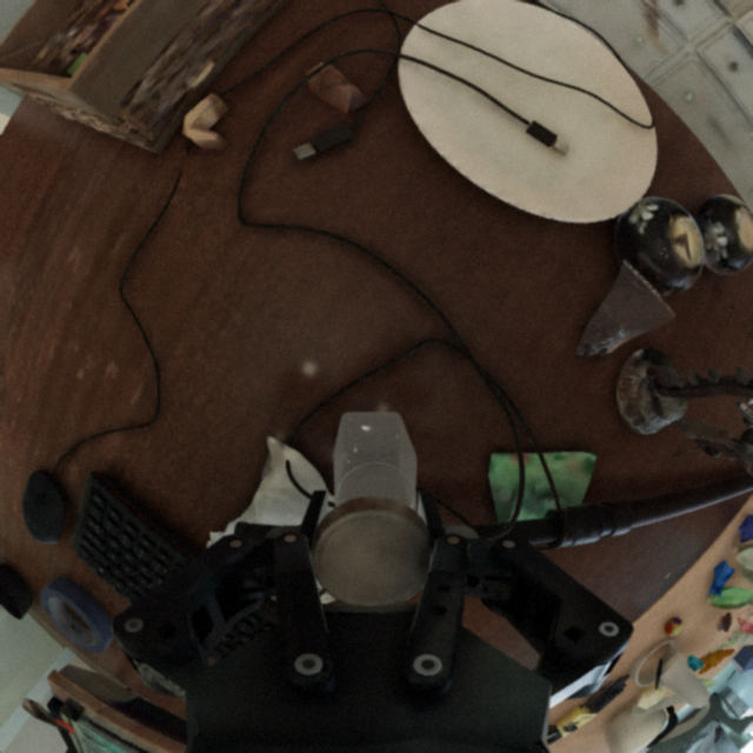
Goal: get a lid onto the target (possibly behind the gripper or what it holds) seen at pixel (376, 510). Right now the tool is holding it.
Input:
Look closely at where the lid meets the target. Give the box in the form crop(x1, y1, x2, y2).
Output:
crop(280, 440, 500, 660)
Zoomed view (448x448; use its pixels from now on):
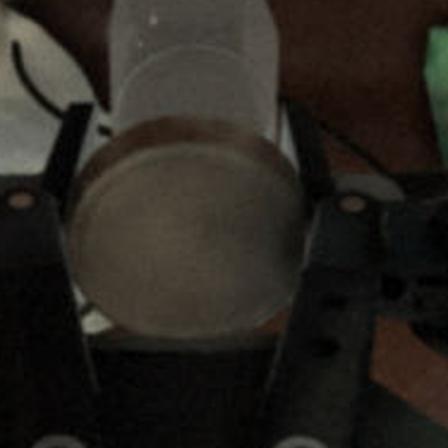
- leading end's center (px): [188, 222]
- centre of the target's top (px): [196, 143]
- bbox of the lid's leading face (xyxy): [68, 113, 308, 314]
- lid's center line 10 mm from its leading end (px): [188, 250]
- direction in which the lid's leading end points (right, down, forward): [-0.01, -0.07, 1.00]
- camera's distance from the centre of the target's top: 17.1 cm
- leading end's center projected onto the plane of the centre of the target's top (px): [187, 144]
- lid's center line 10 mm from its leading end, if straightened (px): [188, 254]

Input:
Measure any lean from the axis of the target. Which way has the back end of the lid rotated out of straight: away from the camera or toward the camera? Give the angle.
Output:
Toward the camera, 4°

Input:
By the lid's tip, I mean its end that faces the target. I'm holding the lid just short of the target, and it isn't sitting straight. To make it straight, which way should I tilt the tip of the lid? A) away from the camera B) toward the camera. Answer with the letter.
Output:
B
